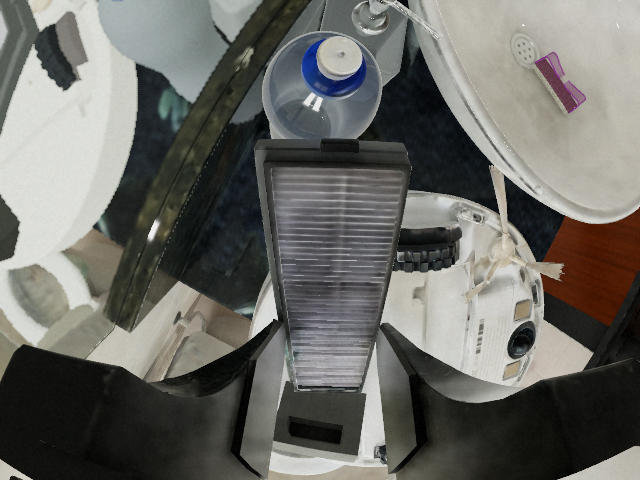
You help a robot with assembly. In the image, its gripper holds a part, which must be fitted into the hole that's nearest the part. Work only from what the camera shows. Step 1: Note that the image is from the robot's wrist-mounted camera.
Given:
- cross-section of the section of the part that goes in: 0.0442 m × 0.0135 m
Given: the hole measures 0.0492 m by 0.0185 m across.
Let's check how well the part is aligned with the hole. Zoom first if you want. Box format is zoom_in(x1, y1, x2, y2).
zoom_in(160, 160, 480, 480)
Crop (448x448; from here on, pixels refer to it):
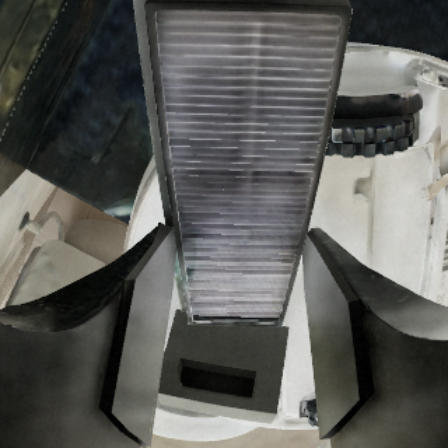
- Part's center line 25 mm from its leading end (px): x=232, y=288
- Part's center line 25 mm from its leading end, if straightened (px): x=231, y=289
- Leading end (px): x=231, y=314

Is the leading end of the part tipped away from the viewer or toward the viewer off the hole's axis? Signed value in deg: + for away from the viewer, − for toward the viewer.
-1
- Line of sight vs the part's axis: 24°

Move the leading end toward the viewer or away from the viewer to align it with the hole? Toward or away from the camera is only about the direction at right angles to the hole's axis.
Toward

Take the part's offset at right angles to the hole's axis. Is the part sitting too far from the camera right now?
Yes
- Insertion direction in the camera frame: [0.01, 0.74, 0.67]
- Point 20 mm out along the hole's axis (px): x=214, y=369
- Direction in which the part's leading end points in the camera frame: [0.00, 0.76, 0.65]
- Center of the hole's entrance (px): x=215, y=378

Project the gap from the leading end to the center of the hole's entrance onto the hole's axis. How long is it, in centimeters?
Can't tell exactly at this size: about 8.2 to 11.3 cm. A closer look would help.
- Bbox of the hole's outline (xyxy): [177, 359, 255, 397]

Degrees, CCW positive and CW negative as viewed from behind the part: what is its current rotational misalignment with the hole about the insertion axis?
9°
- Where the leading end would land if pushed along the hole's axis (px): x=230, y=374
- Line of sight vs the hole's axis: 15°
